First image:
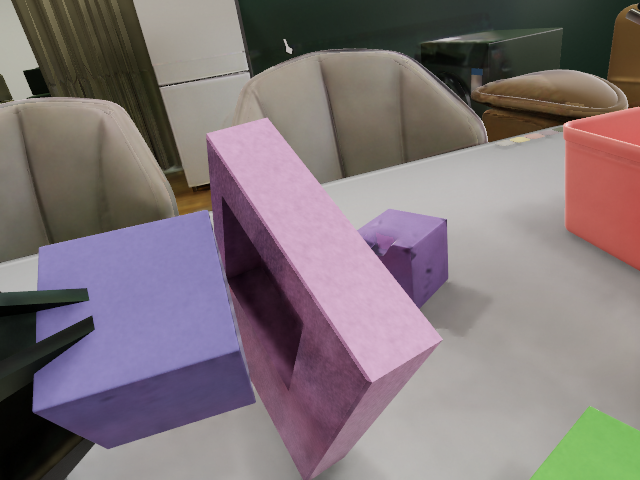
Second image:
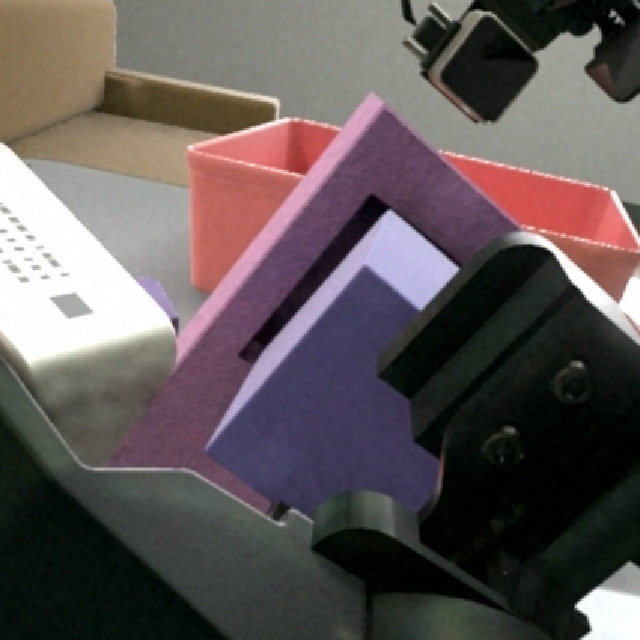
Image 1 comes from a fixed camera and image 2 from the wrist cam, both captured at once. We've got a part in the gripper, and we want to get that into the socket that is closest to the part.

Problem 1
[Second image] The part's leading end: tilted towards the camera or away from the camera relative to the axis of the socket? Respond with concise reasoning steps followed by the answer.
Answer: Leading end at (402, 348)
50 mm back along its center line: (385, 423)
If it were straight, that would be at (438, 435)
The difference has a component of 26.9 px towards the camera
At about 3.57 px/mm, that's 26.9 / 3.57 = 7.5 mm
Its rear end leans asin(7.5 / 50) = 9° that way, so its leading end points away from the camera
Final answer: away
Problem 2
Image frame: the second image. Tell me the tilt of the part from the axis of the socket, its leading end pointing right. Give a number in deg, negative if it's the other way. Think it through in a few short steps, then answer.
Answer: Leading end at (402, 348)
50 mm back along its center line: (385, 423)
If it were straight, that would be at (438, 435)
The difference has a component of 44.9 px left
At about 4.24 px/mm, that's 44.9 / 4.24 = 10.6 mm
Its rear end leans asin(10.6 / 50) = 12° that way, so its leading end points right
Final answer: 12
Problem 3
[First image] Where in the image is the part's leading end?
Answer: (233, 309)
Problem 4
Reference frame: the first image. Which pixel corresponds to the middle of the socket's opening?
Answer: (256, 297)
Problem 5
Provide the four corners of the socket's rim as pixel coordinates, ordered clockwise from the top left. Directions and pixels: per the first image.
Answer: (221, 192), (304, 324), (288, 391), (226, 279)
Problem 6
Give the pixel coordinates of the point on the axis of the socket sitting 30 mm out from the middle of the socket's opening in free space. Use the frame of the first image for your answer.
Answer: (187, 328)
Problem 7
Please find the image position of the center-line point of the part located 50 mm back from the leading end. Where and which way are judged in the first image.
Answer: (101, 344)
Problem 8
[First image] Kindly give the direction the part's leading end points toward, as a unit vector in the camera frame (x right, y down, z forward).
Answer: [0.95, -0.23, 0.20]
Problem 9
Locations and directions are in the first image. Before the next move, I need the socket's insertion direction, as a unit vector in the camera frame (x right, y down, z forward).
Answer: [0.84, -0.35, 0.41]
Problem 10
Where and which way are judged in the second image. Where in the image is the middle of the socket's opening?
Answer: (387, 335)
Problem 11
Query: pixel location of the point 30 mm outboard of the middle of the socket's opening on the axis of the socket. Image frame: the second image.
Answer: (403, 379)
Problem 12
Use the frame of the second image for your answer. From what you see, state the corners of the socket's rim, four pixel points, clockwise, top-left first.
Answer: (374, 188), (528, 316), (397, 458), (236, 355)
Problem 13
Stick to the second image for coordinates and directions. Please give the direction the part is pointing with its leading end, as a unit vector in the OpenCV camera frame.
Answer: [0.06, -0.38, 0.92]
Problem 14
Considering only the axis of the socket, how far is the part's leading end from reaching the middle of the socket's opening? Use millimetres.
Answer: 11.5 mm
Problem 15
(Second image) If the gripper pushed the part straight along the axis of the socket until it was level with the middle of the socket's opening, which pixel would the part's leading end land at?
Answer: (396, 333)
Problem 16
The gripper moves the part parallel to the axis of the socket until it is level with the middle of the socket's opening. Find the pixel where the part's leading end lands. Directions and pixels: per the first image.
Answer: (258, 297)
